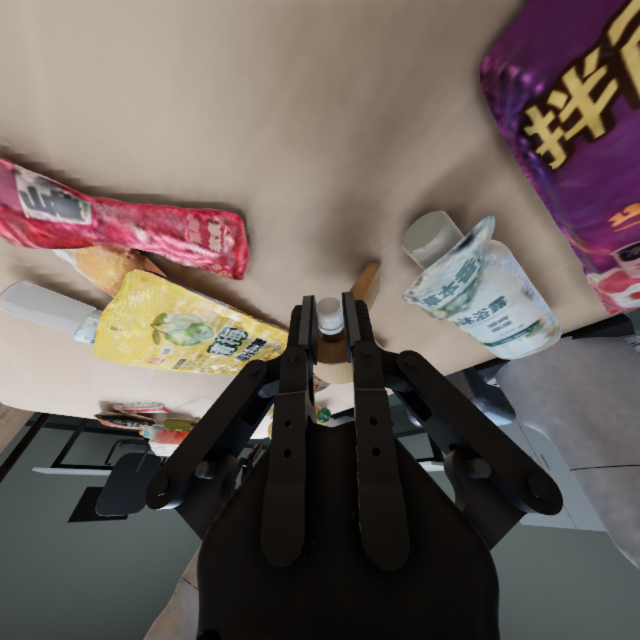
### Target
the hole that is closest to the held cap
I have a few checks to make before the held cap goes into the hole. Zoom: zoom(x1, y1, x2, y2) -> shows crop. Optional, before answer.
zoom(270, 280, 370, 380)
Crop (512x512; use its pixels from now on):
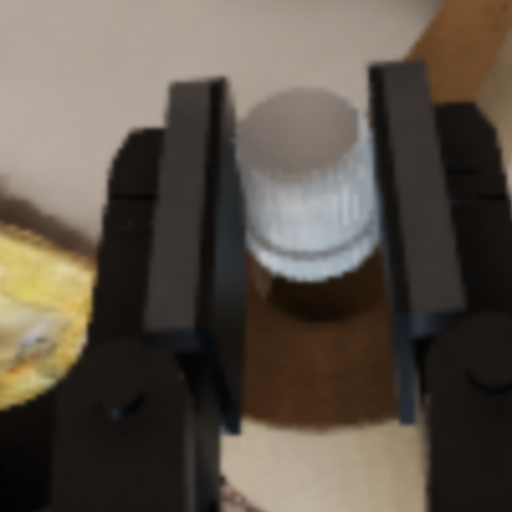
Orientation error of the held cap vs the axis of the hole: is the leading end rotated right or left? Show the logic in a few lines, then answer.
Leading end at [314, 227]
10 mm back along its center line: [307, 174]
If it were straight, that would be at [303, 177]
The difference has a component of 5.4 px right
At about 8.2 px/mm, that's 5.4 / 8.2 = 0.7 mm
Its tail end leans asin(0.7 / 10) = 4° that way, so its leading end points left
Answer: Left
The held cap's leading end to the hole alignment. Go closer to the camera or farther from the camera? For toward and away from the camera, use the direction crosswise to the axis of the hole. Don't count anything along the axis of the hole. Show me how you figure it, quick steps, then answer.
Leading end at [314, 227], hole at [327, 258]
Gap along the axis ≈ 15.3 mm
Pushed straight in, it lands at [330, 294]
Its miss has a component of 35.7 px closer to the camera
Scale that way ≈ 5.72 px/mm
Offset = 35.7 / 5.72 = 6.2 mm
Answer: Farther
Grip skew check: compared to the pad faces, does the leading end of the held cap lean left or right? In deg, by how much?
0°
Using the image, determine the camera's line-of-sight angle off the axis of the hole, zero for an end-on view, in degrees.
37
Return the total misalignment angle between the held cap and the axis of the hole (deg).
4
